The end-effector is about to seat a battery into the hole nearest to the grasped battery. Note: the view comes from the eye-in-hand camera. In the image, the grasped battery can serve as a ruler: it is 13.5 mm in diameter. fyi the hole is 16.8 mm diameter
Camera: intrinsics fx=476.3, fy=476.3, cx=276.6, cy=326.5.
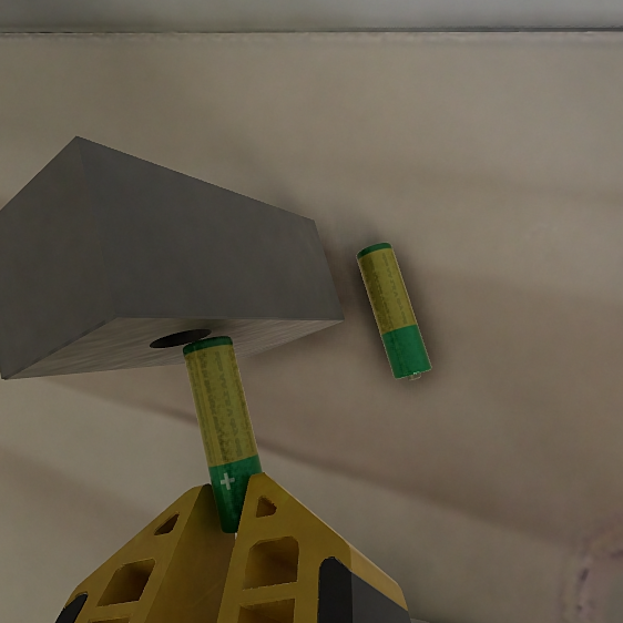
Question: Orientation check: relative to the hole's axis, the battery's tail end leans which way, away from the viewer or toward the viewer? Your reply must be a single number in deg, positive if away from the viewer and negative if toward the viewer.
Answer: 1
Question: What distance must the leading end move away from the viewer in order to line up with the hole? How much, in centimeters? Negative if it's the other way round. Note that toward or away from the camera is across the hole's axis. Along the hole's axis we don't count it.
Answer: 0.00
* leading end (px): (206, 340)
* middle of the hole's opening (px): (180, 339)
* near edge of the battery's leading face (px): (205, 335)
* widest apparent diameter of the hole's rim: 64 px
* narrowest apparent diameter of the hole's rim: 13 px
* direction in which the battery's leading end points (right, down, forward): [-0.24, -0.96, 0.16]
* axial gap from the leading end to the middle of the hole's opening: 0.20 cm
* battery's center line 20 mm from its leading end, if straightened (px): (224, 412)
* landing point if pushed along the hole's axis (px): (204, 333)
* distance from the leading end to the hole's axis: 0.65 cm
